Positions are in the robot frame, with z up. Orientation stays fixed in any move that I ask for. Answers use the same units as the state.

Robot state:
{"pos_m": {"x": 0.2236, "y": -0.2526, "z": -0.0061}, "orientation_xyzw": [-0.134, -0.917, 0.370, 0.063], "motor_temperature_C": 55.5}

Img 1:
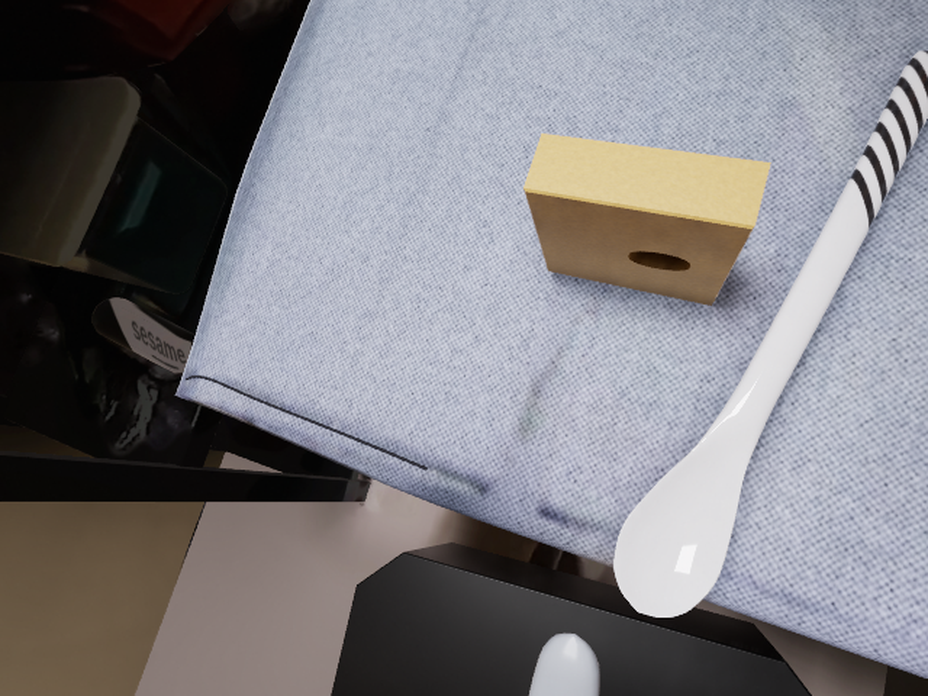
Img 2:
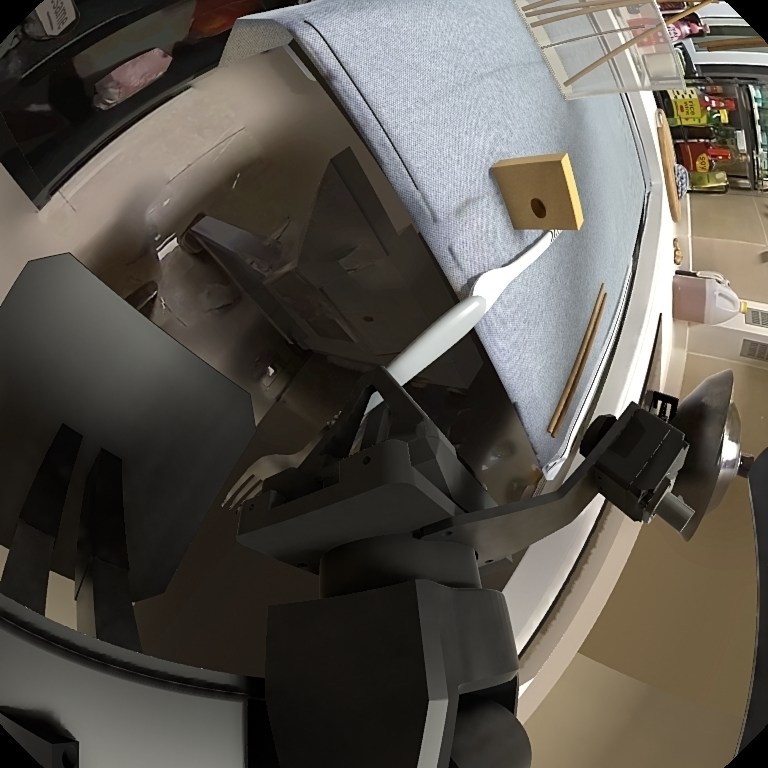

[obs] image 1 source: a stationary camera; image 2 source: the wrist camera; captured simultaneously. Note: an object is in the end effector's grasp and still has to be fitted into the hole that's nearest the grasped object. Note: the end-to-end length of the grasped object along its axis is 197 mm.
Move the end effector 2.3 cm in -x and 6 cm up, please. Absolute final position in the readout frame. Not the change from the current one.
{"x": 0.2006, "y": -0.2526, "z": 0.0539}
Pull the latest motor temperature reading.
55.5 C
